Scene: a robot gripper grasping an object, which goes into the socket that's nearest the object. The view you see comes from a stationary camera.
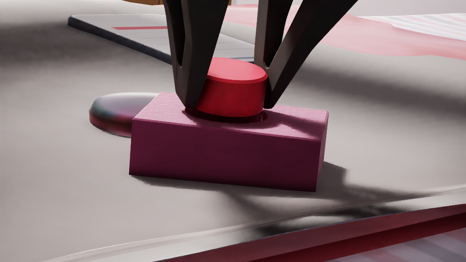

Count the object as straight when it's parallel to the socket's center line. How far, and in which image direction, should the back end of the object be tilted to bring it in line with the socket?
3° to the left
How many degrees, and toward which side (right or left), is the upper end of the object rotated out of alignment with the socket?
3° to the right
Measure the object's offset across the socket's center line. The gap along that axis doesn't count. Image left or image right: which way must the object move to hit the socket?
Image right
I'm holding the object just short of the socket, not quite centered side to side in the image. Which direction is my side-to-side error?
Leftward.
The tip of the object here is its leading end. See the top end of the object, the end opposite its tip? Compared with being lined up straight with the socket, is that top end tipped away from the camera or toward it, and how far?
Toward the camera, 5 degrees.
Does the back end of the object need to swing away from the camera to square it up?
Yes
